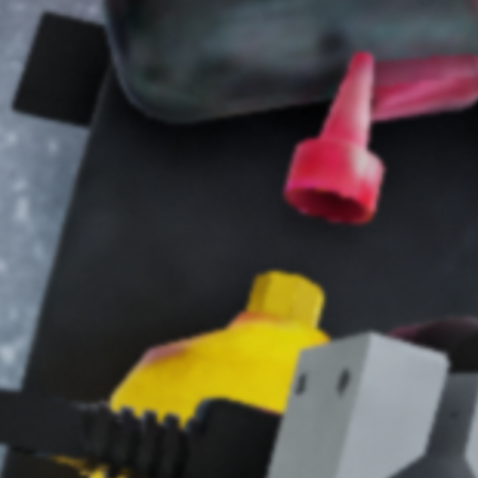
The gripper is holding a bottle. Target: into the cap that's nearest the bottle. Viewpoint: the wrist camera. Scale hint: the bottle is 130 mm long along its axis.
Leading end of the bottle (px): [289, 288]
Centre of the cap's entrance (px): [328, 204]
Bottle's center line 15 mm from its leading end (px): [273, 351]
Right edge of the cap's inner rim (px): [366, 215]
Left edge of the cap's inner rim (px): [290, 194]
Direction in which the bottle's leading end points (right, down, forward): [0.24, -0.95, 0.20]
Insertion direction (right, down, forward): [0.25, -0.97, 0.06]
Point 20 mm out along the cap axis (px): [305, 290]
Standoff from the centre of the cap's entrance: 19.3 mm
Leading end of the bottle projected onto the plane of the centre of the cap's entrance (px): [311, 206]

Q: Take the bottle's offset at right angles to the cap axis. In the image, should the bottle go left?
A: No

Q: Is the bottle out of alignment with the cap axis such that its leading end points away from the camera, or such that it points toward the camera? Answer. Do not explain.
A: Away

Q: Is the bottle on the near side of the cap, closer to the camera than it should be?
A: No

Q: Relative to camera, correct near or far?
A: Near
